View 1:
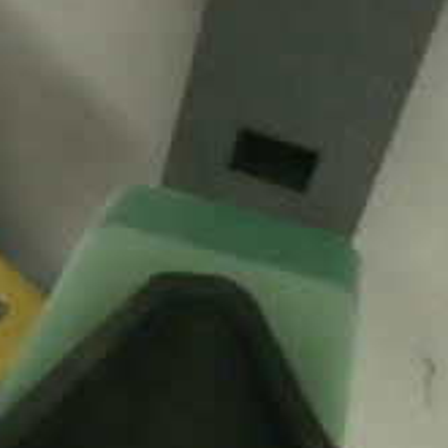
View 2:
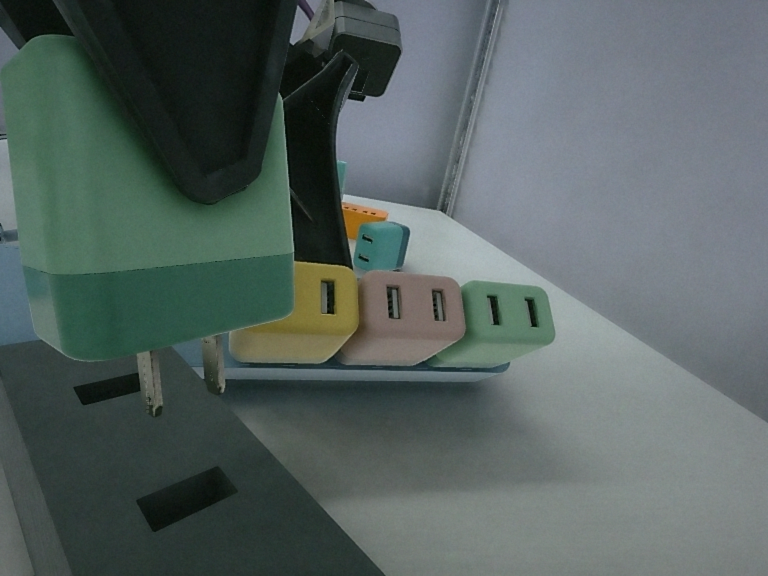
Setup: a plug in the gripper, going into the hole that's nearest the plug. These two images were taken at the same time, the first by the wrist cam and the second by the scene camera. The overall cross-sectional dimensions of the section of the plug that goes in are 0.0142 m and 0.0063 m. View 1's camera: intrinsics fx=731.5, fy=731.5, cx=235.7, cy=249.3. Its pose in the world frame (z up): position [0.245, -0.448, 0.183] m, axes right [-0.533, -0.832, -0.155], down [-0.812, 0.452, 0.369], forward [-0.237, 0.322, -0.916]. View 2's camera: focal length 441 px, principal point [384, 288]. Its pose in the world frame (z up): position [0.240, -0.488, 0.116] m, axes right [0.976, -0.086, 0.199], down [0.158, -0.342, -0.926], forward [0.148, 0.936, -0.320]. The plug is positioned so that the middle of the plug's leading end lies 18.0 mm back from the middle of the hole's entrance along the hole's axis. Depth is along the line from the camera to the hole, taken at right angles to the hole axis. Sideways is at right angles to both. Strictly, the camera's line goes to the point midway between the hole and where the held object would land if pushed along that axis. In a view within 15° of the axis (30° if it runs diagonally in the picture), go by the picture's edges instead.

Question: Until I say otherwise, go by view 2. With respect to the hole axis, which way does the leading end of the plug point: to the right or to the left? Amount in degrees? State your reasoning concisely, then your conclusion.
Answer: Leading end at [186, 403]
30 mm back along its center line: [172, 254]
If it were straight, that would be at [195, 262]
The difference has a component of 24.7 px to the left
At about 5.96 px/mm, that's 24.7 / 5.96 = 4.1 mm
Its tail end leans asin(4.1 / 30) = 8° that way, so its leading end points to the right
Answer: right, 8 degrees
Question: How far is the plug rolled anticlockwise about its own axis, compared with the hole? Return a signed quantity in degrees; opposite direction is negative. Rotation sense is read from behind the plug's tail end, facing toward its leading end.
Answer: 3
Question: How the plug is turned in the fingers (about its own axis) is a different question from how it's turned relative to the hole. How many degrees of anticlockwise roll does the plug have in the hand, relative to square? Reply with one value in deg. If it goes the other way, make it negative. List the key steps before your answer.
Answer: Across its leading end, its midline runs from [149, 416] to [218, 392]
Square in the fingers, that would run from [147, 414] to [221, 393]
So it's rolled about 9° anticlockwise
Answer: 9
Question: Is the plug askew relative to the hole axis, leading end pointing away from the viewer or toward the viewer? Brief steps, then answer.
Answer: If it were straight, the plug would be seen about 55° from end-on
It's seen about 67° from end-on
Its tail end leans 67 - 55 = 12° away from the viewer, so its leading end points toward the viewer
Answer: toward
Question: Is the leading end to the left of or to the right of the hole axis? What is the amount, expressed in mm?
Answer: left, 1.7 mm
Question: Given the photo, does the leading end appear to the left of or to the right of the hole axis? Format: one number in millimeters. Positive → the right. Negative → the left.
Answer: -1.7
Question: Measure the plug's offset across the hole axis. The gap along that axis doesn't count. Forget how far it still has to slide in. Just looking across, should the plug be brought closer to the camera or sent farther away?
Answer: closer
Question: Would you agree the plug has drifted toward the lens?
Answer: No
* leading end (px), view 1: [245, 215]
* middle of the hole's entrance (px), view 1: [272, 160]
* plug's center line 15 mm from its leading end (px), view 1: [229, 265]
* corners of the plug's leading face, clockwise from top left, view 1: [210, 194], [285, 214], [279, 237], [205, 217]
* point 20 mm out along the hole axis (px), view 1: [260, 189]
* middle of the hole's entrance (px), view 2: [189, 495]
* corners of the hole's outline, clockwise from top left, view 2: [135, 500], [218, 465], [238, 491], [153, 532]
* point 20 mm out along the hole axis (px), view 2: [195, 413]
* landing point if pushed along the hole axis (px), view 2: [181, 474]
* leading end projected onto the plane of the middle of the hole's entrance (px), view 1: [257, 187]
